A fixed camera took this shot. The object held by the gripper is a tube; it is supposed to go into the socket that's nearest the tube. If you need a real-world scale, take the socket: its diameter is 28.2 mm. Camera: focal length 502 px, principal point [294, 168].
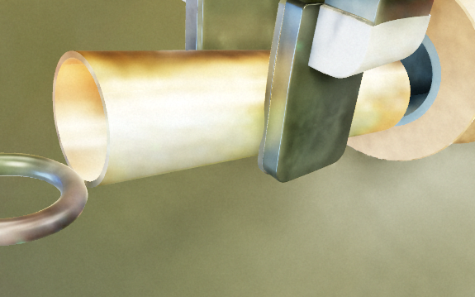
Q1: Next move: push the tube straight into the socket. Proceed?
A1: No. Swing the tube's rear end 16° to the right and 12° toward the bottom of the picture, pivoting on its leading end. Move the tube 4.2 mm toward the top of the picture. Then guide it straight in.

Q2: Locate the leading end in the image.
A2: [374, 90]

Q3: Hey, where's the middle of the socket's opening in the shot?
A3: [383, 72]

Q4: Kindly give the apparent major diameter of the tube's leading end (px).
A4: 83

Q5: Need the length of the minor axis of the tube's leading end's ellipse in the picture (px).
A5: 66

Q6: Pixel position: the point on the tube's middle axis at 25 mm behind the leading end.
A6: [314, 97]

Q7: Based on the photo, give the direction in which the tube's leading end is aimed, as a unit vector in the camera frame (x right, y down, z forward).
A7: [0.71, -0.17, 0.68]

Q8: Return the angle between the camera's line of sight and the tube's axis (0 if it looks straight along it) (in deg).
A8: 37

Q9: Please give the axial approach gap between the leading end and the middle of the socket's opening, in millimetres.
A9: 4.1

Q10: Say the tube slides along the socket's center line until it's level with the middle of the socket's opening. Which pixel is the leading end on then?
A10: [380, 86]

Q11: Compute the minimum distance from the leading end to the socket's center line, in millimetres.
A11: 4.3
